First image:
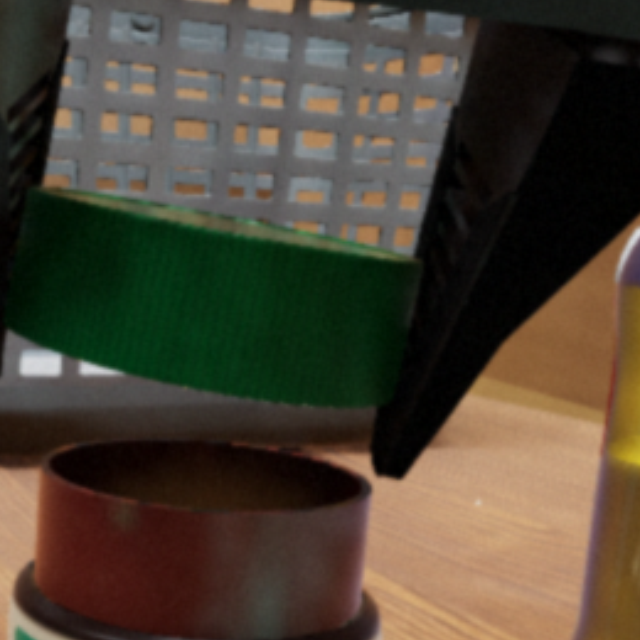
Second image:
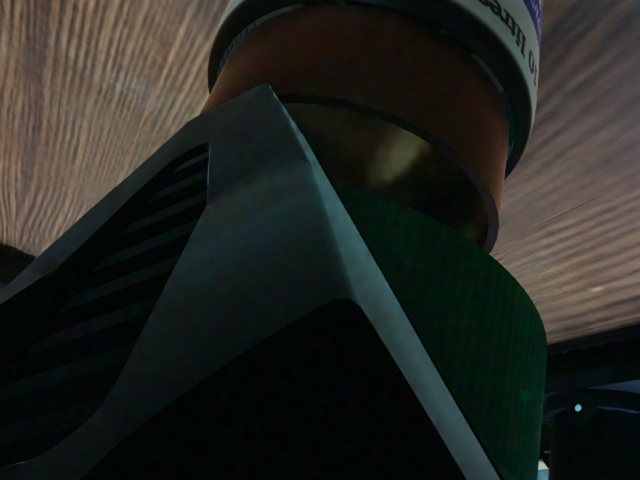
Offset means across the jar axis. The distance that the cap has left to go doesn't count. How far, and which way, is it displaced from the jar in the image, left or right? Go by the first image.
2.7 mm left
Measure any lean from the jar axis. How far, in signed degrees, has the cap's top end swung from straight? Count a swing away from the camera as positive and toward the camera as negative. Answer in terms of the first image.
-2°
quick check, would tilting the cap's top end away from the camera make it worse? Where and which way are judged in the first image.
no
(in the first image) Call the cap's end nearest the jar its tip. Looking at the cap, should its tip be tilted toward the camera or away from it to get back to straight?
toward
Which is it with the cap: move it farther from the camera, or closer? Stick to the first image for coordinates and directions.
Move it farther from the camera, 3.4 mm.
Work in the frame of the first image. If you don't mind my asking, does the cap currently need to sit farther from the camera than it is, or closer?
farther
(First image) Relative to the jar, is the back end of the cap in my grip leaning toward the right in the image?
Yes
